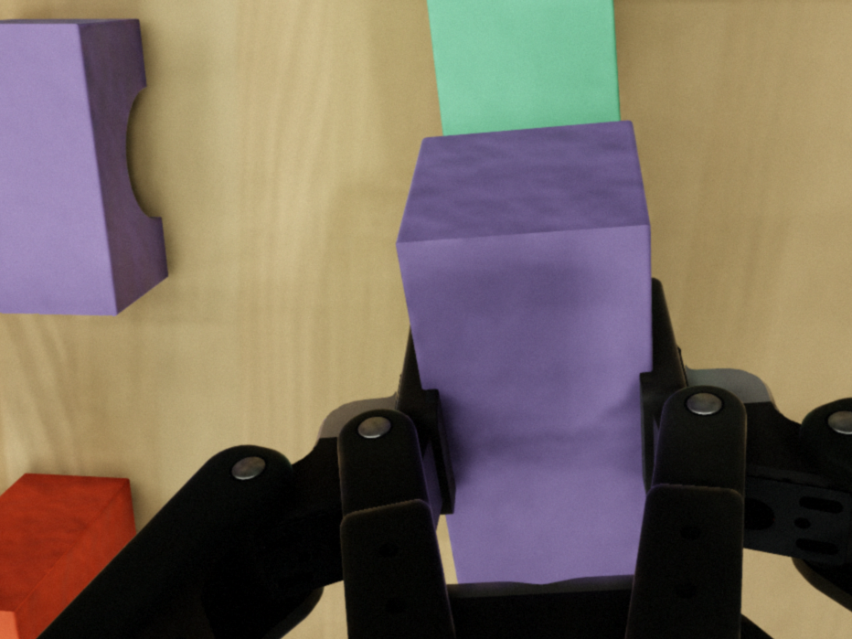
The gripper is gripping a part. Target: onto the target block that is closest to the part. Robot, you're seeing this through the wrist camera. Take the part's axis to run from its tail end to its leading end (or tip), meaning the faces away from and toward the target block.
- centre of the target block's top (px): [544, 276]
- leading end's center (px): [541, 307]
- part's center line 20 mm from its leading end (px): [541, 369]
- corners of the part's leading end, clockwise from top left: [421, 137], [632, 119], [640, 447], [470, 454]
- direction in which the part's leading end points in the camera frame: [0.07, -0.58, 0.81]
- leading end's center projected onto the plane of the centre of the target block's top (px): [543, 276]
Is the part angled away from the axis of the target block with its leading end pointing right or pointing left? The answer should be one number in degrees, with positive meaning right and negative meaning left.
-2
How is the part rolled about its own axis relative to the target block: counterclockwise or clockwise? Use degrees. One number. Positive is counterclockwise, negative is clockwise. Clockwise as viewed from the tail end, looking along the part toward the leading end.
-1
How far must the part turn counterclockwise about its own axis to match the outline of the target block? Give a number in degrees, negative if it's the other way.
1
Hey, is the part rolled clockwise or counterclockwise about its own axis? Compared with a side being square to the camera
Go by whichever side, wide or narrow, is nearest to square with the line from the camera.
counterclockwise
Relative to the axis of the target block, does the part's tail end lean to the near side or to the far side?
far side
